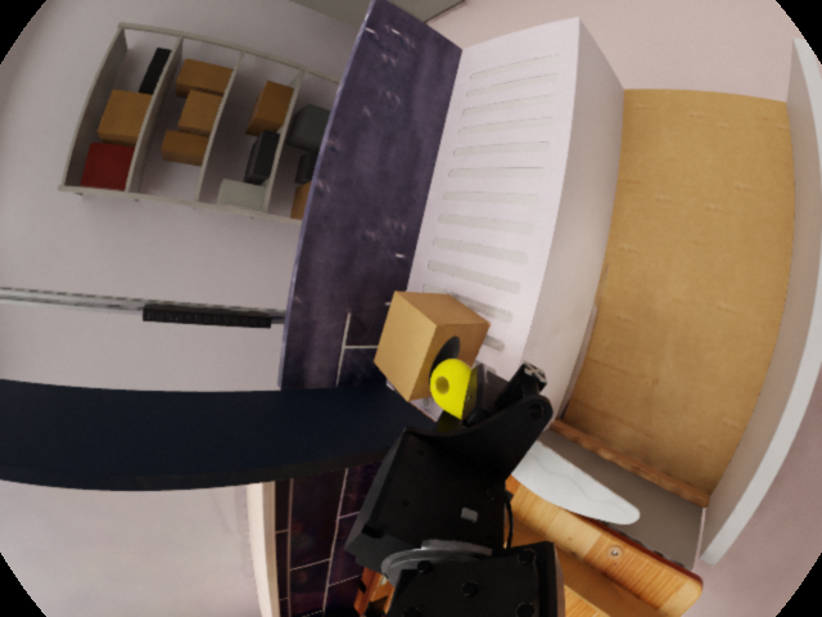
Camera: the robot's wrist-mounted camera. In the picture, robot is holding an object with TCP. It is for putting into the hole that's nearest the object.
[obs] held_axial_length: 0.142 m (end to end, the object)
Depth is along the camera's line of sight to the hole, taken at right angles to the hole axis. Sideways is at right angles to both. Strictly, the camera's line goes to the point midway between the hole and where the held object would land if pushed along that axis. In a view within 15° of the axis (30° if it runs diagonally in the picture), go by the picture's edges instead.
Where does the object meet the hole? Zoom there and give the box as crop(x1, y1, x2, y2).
crop(410, 280, 650, 520)
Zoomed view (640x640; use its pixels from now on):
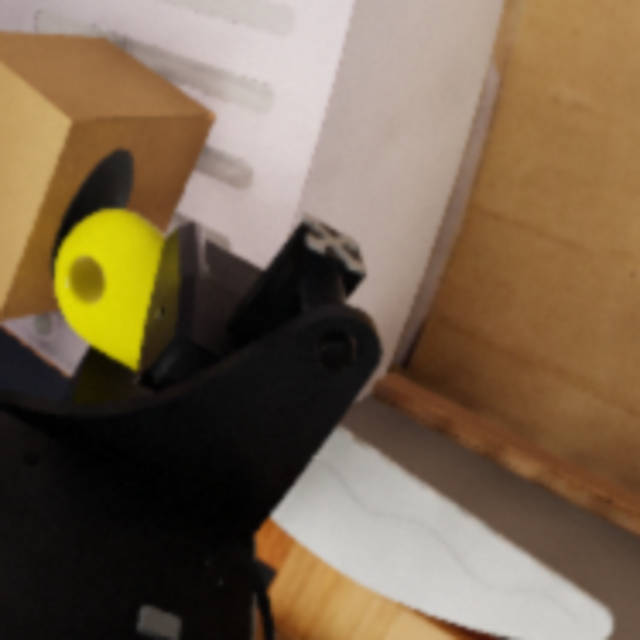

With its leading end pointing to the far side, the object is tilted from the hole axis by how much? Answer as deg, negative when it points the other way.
-10.1

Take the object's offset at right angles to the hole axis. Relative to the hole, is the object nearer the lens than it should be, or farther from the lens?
Nearer

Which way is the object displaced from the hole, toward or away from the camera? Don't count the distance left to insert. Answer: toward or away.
toward

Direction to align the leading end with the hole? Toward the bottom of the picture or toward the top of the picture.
Up

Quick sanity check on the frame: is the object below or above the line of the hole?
Below
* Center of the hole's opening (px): (92, 220)
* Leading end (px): (68, 242)
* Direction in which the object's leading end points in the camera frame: [-0.66, -0.50, 0.56]
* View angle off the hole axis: 56.0°
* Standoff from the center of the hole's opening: 3.6 mm
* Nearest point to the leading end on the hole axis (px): (102, 228)
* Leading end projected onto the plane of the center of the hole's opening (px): (58, 232)
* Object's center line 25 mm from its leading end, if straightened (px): (139, 310)
